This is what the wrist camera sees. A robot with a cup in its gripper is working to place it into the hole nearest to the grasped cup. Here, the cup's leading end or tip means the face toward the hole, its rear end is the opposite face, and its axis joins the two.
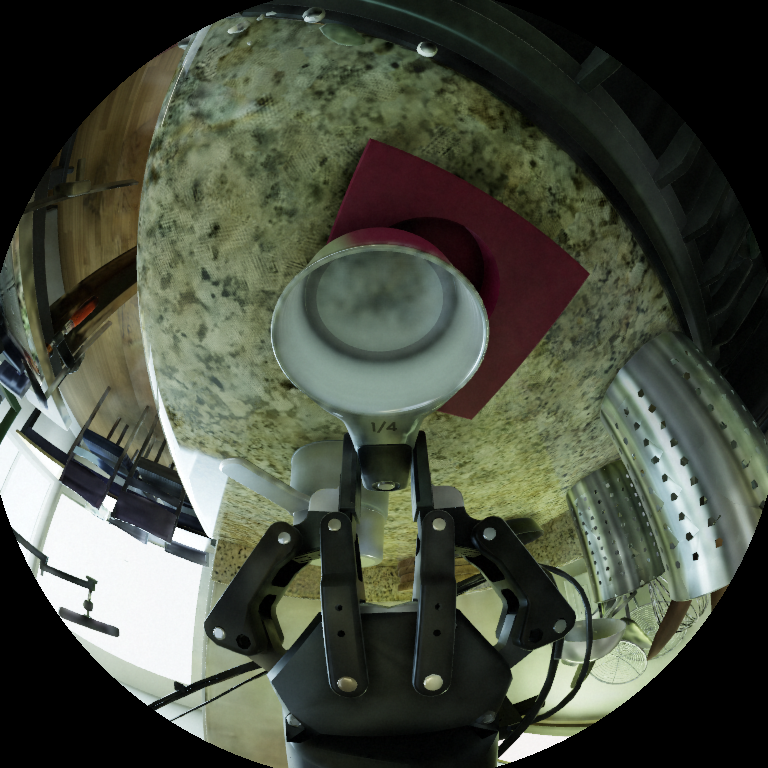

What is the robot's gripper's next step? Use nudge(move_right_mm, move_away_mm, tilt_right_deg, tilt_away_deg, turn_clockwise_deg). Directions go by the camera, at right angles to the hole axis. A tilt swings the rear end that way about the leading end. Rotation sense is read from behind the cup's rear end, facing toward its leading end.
nudge(17.0, 4.4, 2, -4, 0)
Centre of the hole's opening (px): (427, 293)
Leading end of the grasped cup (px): (379, 302)
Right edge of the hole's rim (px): (499, 281)
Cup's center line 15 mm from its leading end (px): (379, 328)
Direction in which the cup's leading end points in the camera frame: [-0.02, -0.74, 0.67]
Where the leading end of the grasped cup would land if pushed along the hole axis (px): (379, 293)
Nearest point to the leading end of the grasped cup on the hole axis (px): (430, 303)
